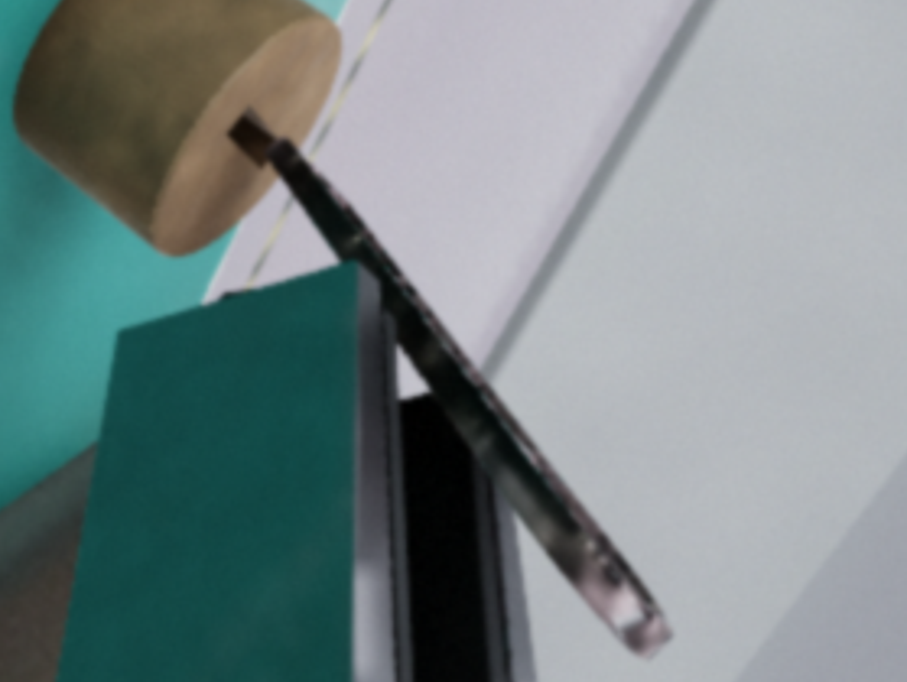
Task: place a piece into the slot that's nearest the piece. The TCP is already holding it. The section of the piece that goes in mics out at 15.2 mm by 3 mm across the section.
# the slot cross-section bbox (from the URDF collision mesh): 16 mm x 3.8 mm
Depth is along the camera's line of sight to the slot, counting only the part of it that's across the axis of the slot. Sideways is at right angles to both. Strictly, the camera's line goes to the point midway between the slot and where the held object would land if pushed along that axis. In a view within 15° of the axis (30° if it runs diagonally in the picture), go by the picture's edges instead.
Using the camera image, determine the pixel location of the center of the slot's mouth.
[255, 139]
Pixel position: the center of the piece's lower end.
[307, 179]
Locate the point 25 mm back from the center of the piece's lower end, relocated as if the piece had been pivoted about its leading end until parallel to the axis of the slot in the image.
[504, 322]
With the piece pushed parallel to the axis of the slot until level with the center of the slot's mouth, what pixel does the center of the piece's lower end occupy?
[253, 139]
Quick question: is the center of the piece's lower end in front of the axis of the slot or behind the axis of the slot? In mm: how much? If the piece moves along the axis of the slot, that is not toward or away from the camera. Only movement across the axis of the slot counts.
0 mm
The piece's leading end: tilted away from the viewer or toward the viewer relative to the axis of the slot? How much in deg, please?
29.0° away
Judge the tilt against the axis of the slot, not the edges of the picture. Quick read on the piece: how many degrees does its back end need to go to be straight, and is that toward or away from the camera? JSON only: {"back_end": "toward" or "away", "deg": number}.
{"back_end": "away", "deg": 29.0}
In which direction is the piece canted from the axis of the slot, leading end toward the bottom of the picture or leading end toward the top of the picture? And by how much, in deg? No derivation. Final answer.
12.1° up
